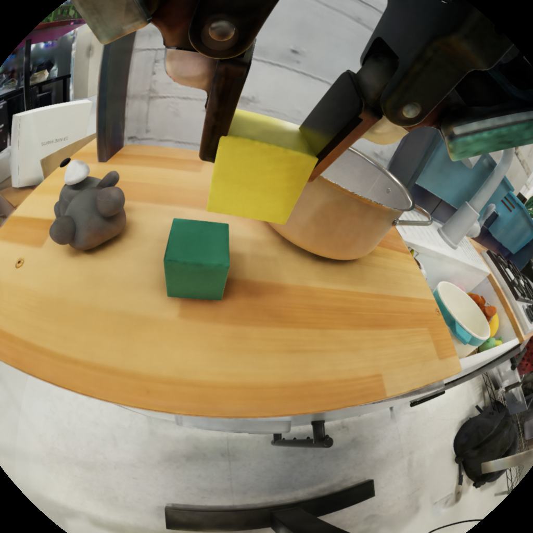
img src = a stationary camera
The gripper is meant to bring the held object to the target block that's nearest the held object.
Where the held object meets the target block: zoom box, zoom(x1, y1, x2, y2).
zoom(120, 90, 350, 320)
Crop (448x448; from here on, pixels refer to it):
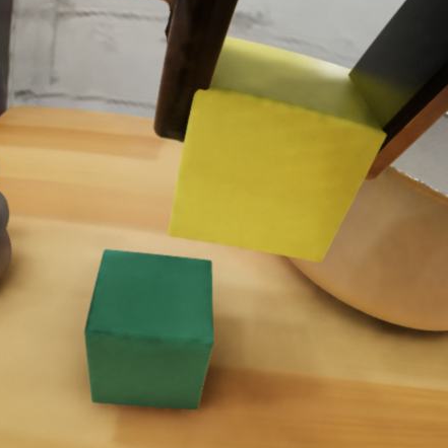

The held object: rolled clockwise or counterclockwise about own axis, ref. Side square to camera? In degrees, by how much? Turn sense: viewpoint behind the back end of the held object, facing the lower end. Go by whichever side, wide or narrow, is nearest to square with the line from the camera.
Counterclockwise, 10.0°

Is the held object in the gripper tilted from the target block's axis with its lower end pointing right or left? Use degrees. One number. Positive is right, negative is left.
-1.1

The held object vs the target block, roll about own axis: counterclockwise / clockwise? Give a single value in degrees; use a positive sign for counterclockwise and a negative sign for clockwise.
-2.6

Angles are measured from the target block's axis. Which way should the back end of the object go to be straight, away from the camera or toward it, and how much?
Away from the camera, 5.1 degrees.

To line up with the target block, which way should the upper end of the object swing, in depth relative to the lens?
Away from the lens

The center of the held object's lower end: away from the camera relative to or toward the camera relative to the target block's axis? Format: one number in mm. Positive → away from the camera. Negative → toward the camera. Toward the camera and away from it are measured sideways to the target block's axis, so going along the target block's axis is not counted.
0.9

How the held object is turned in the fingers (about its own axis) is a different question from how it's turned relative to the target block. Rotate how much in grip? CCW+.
+1.8°
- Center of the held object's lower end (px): [246, 203]
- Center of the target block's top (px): [153, 291]
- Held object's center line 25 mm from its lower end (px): [283, 94]
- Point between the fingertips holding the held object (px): [269, 125]
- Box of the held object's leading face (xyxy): [167, 154, 321, 264]
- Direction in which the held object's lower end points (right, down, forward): [-0.30, 0.56, 0.77]
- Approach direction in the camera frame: [-0.28, 0.64, 0.72]
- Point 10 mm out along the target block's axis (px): [157, 259]
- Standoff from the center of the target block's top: 28.2 mm
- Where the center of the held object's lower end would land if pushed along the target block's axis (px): [221, 300]
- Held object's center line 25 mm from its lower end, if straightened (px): [280, 89]
